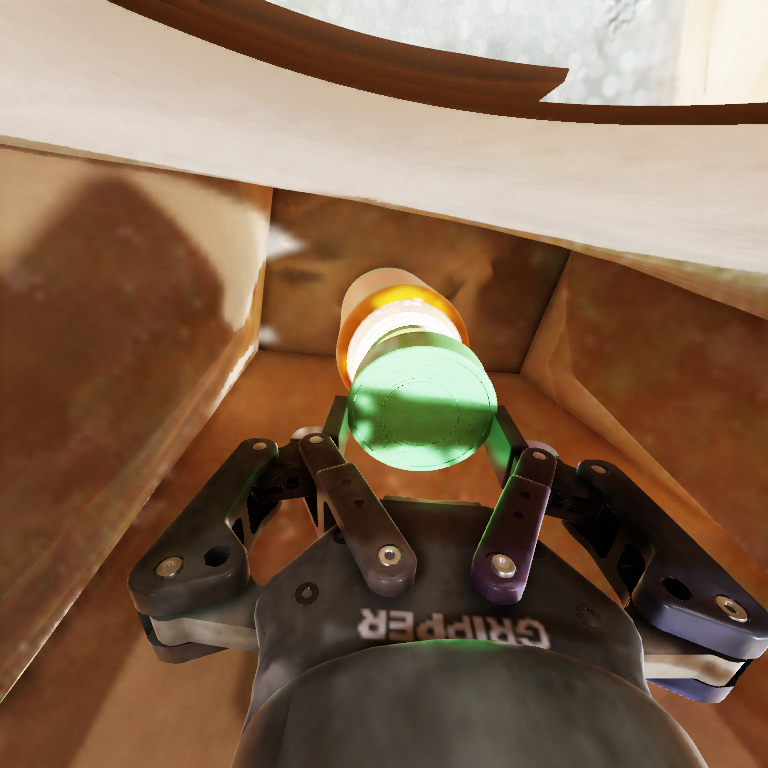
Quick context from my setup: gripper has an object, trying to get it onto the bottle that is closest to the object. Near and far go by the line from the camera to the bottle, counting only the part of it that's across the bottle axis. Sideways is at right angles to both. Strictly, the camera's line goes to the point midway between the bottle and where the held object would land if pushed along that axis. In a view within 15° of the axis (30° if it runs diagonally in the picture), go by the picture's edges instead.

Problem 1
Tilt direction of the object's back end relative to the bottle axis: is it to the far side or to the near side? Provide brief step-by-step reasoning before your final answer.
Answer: Leading end at x=419, y=394
10 mm back along its center line: x=419, y=405
If it were straight, that would be at x=422, y=403
The difference has a component of 0.9 px to the far side
At about 1.8 px/mm, that's 0.9 / 1.8 = 0.5 mm
Its back end leans asin(0.5 / 10) = 3° that way, so its leading end points to the near side
Answer: far side
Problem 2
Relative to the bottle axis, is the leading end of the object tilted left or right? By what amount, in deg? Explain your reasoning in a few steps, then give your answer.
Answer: Leading end at x=419, y=394
10 mm back along its center line: x=419, y=405
If it were straight, that would be at x=422, y=403
The difference has a component of 3.1 px left
At about 2.06 px/mm, that's 3.1 / 2.06 = 1.5 mm
Its back end leans asin(1.5 / 10) = 9° that way, so its leading end points right
Answer: right, 9 deg
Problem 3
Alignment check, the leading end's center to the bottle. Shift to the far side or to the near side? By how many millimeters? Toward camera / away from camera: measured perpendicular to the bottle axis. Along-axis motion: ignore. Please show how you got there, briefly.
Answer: Leading end at x=419, y=394, bottle at x=413, y=378
Gap along the axis ≈ 19.1 mm
Pushed straight on, it lands at x=413, y=379
Its miss has a component of 1.3 px to the far side
Scale that way ≈ 1.61 px/mm
Offset = 1.3 / 1.61 = 0.8 mm
Answer: near side, 0.8 mm
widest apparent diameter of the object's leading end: 135 px
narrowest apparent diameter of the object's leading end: 115 px
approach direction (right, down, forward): [-0.07, -0.41, 0.91]
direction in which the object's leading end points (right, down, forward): [0.05, -0.50, 0.87]
